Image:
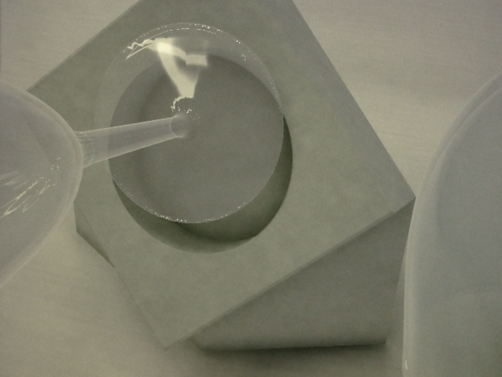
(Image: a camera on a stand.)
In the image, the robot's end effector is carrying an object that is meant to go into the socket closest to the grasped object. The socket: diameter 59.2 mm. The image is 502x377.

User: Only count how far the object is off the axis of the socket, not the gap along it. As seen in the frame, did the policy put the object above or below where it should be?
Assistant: Above

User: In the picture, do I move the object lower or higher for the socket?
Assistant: Move it lower in the picture.

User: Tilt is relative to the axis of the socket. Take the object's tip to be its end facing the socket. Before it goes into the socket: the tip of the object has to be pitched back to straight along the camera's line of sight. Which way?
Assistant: Toward the lens

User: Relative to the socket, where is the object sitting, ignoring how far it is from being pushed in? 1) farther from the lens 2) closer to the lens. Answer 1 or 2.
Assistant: 2

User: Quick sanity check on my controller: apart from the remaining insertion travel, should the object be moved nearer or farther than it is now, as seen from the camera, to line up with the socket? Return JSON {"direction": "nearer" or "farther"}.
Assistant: {"direction": "farther"}
